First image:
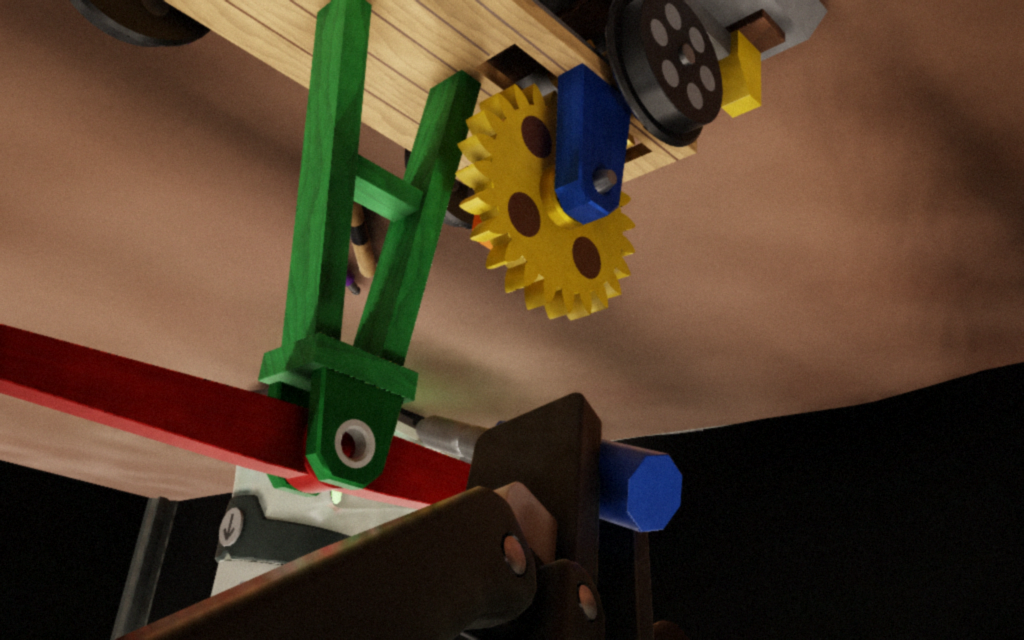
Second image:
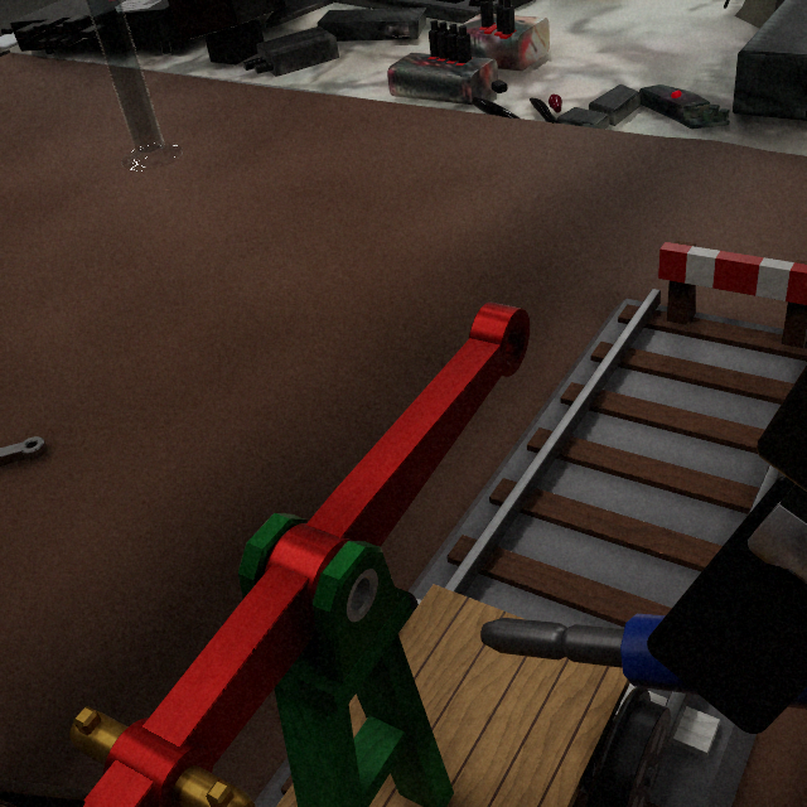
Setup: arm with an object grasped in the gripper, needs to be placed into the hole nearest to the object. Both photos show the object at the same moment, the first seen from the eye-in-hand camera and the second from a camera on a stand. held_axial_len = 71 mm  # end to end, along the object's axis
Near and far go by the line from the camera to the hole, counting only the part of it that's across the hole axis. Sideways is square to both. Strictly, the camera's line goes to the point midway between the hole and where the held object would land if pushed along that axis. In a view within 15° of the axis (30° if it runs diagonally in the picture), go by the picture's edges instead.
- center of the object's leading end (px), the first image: (424, 428)
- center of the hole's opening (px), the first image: (355, 443)
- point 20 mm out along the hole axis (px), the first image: (405, 432)
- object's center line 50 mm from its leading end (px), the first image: (568, 468)
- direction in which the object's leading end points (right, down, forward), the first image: [-0.59, -0.04, 0.81]
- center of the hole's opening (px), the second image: (362, 595)
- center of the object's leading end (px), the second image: (486, 633)
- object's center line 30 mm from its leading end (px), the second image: (626, 648)
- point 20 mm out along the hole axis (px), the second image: (442, 627)
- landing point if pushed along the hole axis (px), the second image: (366, 585)
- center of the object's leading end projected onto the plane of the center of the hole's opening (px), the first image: (347, 445)
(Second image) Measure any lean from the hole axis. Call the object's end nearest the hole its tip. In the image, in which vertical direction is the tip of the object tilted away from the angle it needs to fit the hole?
Down
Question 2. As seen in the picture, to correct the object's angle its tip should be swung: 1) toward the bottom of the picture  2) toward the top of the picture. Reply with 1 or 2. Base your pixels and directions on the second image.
2
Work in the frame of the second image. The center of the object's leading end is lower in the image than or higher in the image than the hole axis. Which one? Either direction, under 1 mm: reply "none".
higher
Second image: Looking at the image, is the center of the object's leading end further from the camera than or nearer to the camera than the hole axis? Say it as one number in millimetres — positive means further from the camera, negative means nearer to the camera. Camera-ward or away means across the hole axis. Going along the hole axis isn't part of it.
+0.2
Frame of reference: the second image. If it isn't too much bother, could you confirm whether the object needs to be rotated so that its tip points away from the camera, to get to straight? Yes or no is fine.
No
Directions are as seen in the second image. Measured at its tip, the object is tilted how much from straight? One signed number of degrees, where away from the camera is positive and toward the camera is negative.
+13°
